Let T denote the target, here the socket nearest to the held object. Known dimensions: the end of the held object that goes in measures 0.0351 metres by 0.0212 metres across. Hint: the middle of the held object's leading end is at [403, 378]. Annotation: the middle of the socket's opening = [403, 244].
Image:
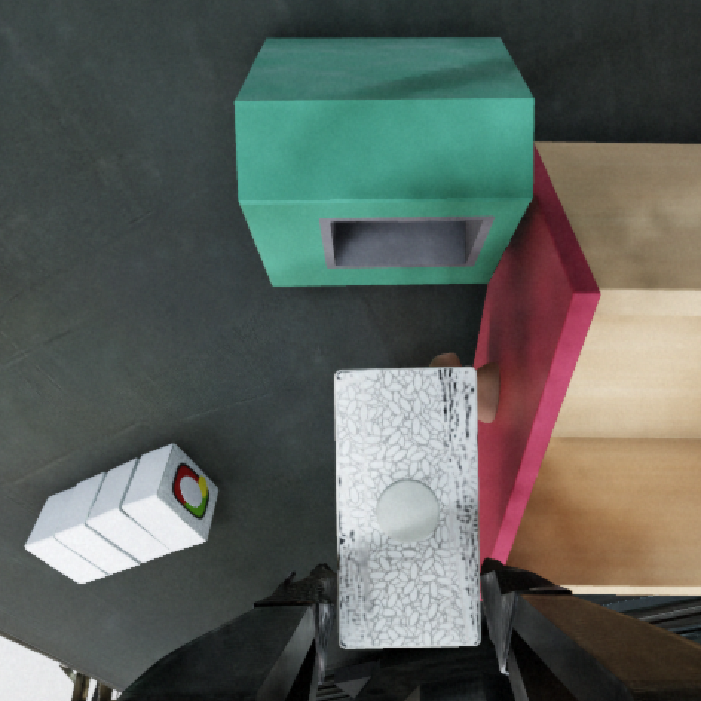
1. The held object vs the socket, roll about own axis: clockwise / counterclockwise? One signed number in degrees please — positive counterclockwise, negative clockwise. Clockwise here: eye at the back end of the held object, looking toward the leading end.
1
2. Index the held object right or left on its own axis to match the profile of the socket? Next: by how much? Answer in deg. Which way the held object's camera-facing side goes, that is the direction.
right, 1°
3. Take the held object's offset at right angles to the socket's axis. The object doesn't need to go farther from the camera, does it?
No, it doesn't.
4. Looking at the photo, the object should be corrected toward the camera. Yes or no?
Yes
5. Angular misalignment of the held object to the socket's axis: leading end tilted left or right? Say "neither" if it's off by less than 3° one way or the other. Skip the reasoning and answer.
neither
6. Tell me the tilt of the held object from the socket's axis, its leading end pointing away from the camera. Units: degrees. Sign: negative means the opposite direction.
0
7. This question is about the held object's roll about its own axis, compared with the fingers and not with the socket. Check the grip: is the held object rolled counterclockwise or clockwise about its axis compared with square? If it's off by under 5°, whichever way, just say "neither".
neither
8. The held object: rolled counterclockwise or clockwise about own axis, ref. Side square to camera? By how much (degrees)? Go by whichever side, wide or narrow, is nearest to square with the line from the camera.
clockwise, 3°
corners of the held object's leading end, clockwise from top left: [334, 369], [476, 365], [463, 386], [340, 389]
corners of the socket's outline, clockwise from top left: [330, 221], [483, 219], [465, 264], [335, 266]
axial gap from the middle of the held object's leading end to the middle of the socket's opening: 32.3 mm
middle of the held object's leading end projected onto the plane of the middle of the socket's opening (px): [401, 249]
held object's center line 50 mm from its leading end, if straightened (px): [406, 567]
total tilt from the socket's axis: 0°
